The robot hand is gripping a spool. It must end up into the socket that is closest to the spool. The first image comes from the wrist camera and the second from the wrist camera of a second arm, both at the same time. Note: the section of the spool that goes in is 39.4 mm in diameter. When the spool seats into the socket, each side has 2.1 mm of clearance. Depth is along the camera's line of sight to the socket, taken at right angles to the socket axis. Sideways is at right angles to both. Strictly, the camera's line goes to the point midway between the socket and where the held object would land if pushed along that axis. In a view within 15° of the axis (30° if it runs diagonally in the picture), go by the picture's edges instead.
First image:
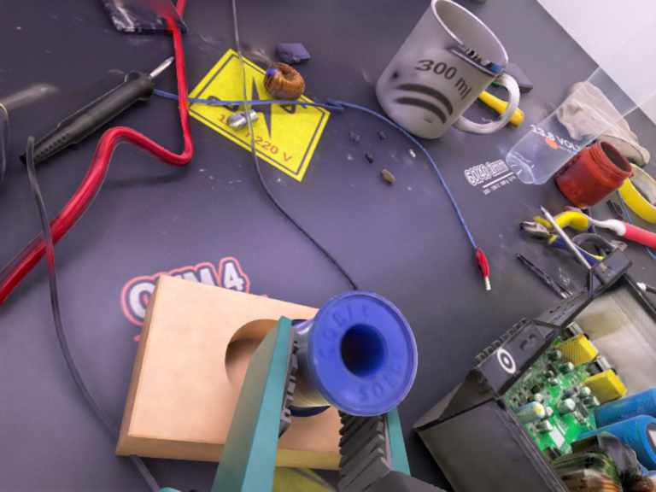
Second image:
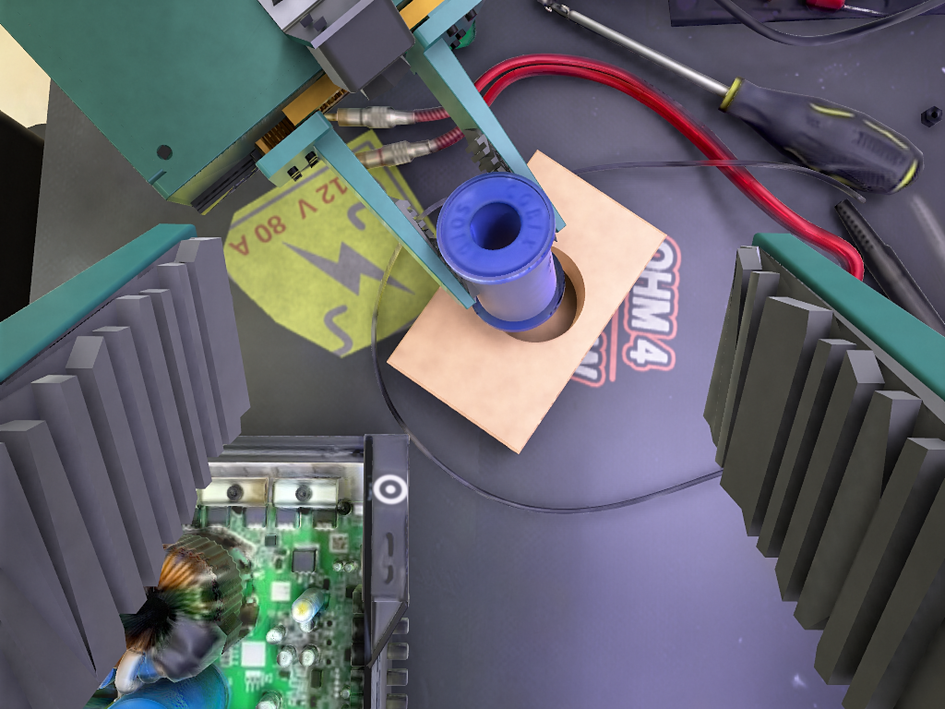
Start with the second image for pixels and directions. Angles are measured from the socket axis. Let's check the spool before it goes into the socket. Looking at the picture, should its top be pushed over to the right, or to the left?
Right
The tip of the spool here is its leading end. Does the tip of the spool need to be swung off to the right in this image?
No.
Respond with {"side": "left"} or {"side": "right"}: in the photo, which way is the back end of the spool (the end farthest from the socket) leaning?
{"side": "left"}
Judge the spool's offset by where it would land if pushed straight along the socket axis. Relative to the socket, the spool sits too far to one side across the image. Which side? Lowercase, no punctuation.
left
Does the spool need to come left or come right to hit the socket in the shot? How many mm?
Right, 9 mm
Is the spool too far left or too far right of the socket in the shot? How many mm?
Left, 9 mm
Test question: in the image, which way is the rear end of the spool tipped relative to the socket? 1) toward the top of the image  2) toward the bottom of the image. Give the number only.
1
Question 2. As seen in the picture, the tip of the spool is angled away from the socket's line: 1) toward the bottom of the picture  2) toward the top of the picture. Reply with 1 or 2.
1
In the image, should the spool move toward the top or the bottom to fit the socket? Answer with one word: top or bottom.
top
